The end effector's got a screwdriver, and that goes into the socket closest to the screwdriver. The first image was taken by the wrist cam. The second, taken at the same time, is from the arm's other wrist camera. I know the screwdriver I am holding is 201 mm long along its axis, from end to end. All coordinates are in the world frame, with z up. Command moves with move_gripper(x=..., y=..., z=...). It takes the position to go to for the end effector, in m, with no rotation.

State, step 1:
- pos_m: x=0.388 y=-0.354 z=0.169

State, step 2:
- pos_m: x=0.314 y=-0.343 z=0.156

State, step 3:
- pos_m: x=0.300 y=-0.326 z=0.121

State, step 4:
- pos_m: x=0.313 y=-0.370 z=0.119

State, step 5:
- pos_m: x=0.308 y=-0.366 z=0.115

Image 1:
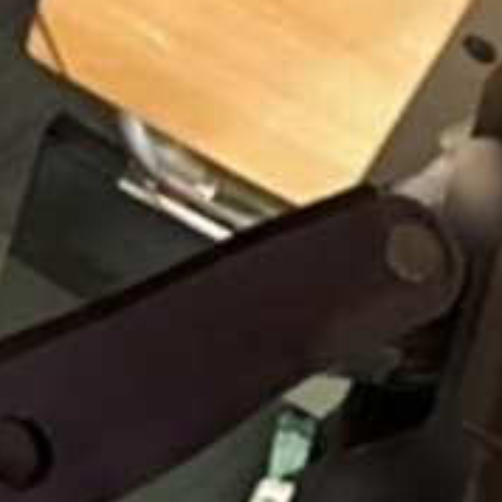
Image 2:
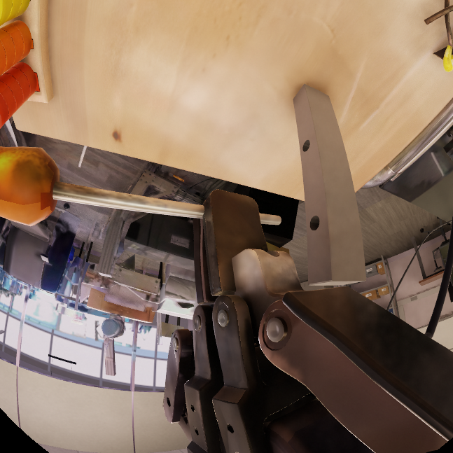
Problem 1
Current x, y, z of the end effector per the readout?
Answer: x=0.308 y=-0.366 z=0.115
